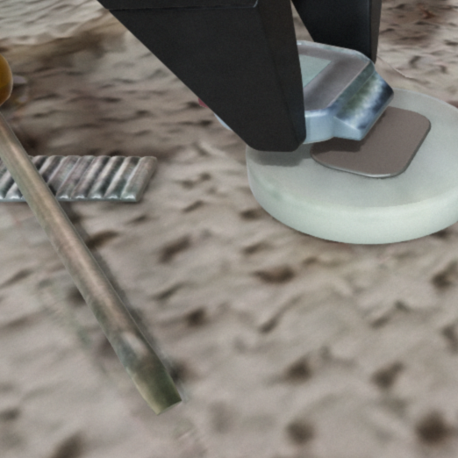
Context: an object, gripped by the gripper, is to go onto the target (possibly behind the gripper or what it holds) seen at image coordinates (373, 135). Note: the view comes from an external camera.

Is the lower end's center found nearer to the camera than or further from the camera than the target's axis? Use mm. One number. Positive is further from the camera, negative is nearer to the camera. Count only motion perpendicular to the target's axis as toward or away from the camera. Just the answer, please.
3.1
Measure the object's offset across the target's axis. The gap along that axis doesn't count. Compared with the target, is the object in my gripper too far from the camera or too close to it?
It's too far from the camera.
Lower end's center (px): (299, 102)
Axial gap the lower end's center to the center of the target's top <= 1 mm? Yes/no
No
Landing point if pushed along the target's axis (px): (300, 128)
